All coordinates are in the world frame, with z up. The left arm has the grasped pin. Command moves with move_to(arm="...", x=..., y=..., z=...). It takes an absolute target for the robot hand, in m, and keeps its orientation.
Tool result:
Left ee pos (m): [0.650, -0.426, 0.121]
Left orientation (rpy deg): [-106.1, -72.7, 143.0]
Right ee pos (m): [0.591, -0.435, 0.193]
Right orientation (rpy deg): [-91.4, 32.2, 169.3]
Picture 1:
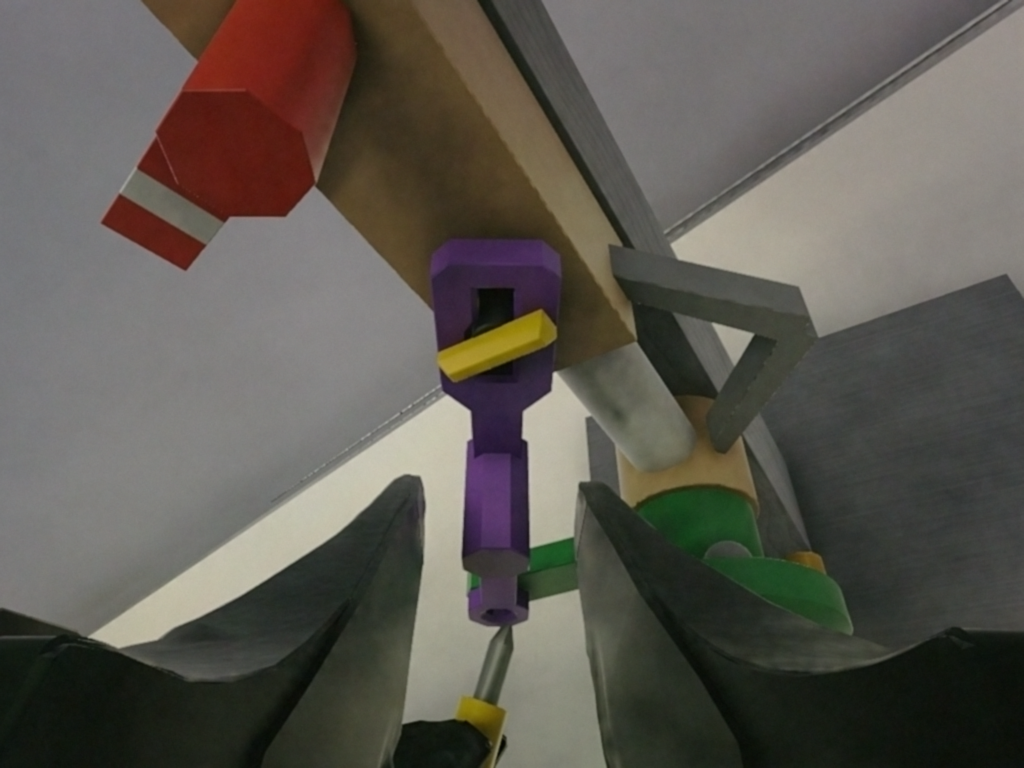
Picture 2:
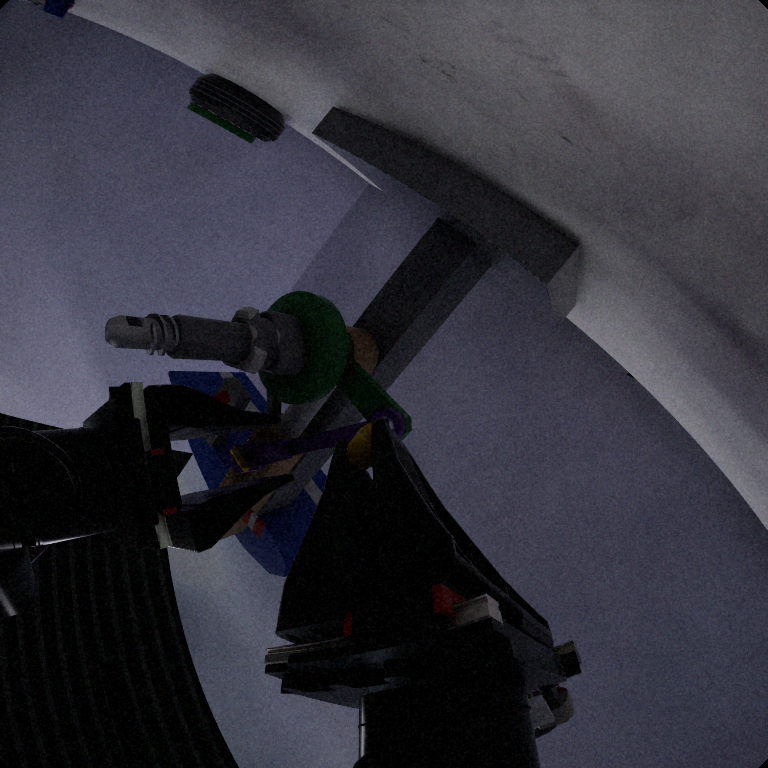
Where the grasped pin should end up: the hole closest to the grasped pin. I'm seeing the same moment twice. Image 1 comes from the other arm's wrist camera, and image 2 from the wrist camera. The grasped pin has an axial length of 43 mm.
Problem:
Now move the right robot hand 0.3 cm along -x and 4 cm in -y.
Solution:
move_to(arm="right", x=0.588, y=-0.475, z=0.193)
